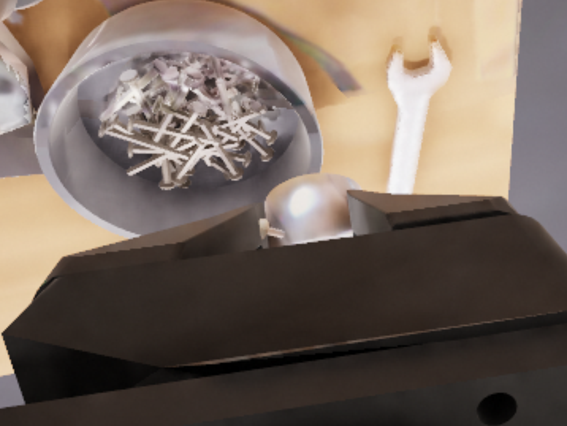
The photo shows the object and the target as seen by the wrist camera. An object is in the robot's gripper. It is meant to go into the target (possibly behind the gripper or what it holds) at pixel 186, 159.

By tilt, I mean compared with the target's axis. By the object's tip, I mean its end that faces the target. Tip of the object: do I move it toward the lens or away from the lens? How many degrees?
Away from the lens, 12°
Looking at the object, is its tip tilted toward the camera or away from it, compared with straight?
toward
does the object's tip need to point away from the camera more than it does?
yes
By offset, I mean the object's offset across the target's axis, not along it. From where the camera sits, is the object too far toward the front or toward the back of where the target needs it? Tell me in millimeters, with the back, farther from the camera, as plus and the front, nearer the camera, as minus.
+10 mm
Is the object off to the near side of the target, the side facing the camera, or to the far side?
far
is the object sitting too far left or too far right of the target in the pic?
too far right
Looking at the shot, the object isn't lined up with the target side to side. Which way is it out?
Right
